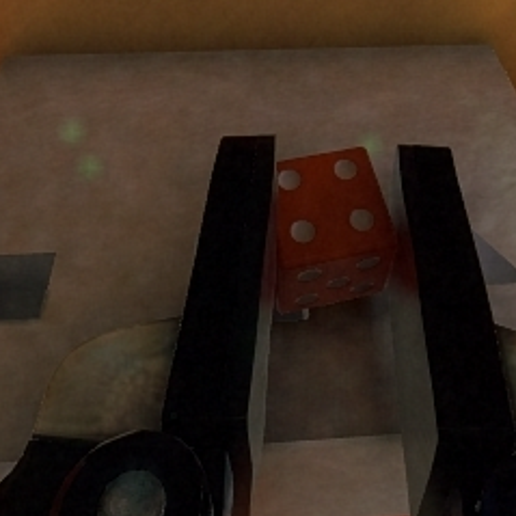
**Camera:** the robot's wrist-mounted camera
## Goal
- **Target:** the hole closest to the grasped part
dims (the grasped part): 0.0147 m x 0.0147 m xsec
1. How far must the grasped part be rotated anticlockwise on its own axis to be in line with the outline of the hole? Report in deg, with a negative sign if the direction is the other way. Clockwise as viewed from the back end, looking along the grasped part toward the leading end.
-9
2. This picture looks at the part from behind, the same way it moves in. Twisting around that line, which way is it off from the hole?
Counterclockwise.
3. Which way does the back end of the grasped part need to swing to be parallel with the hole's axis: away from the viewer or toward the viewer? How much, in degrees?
13° away
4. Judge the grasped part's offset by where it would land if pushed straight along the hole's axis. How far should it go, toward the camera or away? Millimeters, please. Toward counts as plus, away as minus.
-1.4 mm
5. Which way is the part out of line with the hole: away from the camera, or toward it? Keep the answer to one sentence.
It is out of line toward the camera.
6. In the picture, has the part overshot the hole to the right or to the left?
It has overshot to the right.
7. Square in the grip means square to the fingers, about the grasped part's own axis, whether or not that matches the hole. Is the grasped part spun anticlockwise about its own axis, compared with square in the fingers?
Yes
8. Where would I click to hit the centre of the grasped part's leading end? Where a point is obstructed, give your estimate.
(319, 254)
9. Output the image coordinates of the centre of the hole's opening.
(248, 274)
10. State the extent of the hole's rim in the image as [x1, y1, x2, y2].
[190, 228, 309, 326]
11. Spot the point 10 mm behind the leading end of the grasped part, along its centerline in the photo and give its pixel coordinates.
(323, 220)
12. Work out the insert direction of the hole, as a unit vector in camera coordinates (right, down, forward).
[-0.03, 0.79, 0.62]
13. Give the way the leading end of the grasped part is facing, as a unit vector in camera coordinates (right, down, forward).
[-0.03, 0.63, 0.78]
